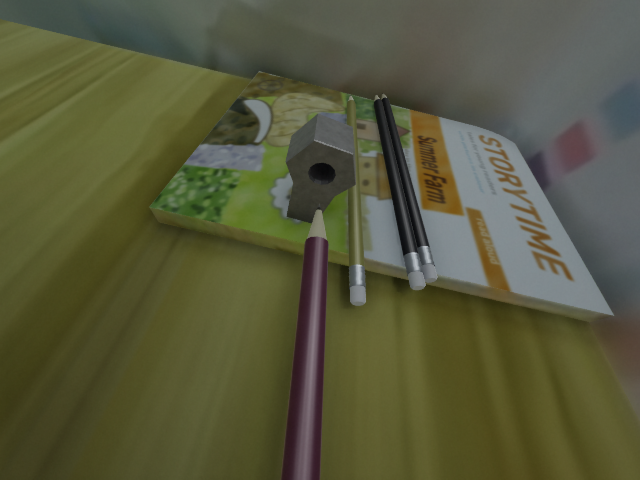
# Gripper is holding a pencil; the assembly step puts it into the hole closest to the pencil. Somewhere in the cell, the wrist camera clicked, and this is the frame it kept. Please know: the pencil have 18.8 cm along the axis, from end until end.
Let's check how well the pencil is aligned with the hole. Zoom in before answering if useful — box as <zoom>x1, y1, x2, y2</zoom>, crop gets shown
<zoom>200, 120, 410, 330</zoom>
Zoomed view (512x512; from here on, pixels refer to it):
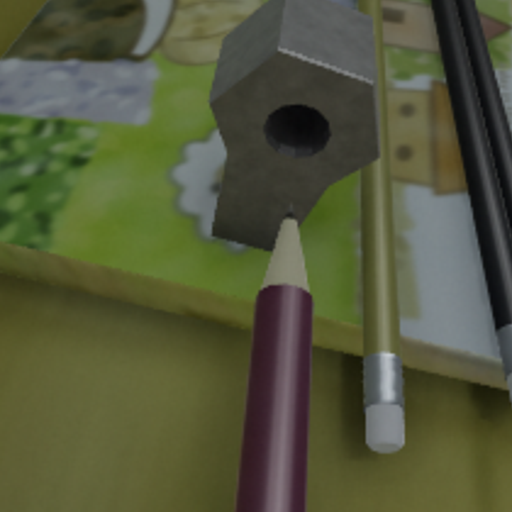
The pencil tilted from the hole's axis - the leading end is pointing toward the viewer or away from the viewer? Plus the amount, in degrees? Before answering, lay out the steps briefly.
If it were straight, the pencil would be seen about 46° from end-on
It's seen about 47° from end-on
Its back end leans 47 - 46 = 1° away from the viewer, so its leading end points toward the viewer
So: toward, 1 deg
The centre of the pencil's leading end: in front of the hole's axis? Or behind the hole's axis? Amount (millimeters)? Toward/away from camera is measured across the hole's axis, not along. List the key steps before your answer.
Leading end at (291,201), hole at (297,132)
Gap along the axis ≈ 19.6 mm
Pushed straight in, it lands at (299,114)
Its miss has a component of 18.0 px toward the viewer
Scale that way ≈ 4.87 px/mm
Offset = 18.0 / 4.87 = 3.7 mm
So: in front, 3.7 mm
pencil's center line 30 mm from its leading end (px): (278,394)
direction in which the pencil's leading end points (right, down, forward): [0.05, -0.83, 0.56]
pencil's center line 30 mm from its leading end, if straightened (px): (272,392)
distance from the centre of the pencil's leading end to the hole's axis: 3.7 mm
